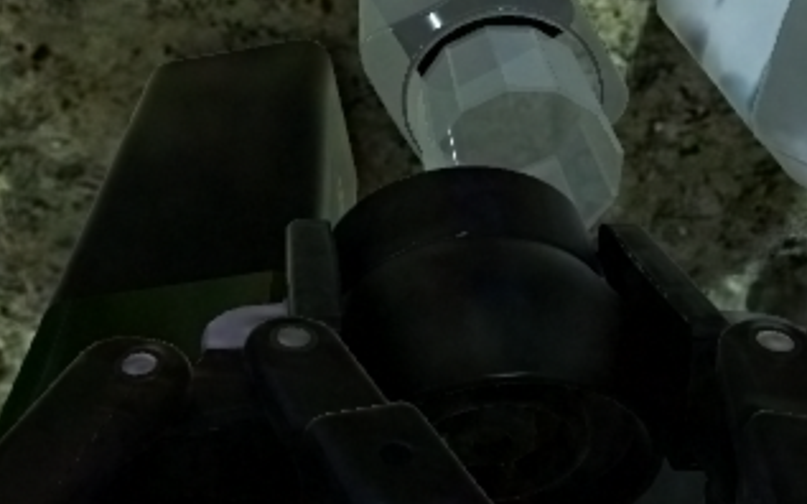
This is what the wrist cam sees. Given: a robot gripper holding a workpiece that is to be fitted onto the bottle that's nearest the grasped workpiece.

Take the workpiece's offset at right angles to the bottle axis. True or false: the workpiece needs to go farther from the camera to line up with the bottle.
True

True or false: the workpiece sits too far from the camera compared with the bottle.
False

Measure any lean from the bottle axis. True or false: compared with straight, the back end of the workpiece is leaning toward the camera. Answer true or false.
false

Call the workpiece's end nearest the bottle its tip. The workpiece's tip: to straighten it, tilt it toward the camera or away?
Away, by 14°.

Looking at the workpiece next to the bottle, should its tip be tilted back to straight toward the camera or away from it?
Its tip should be tilted back away from the camera.

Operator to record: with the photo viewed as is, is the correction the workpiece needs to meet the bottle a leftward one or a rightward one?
Rightward

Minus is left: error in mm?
-17.0 mm

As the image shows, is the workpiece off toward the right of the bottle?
No
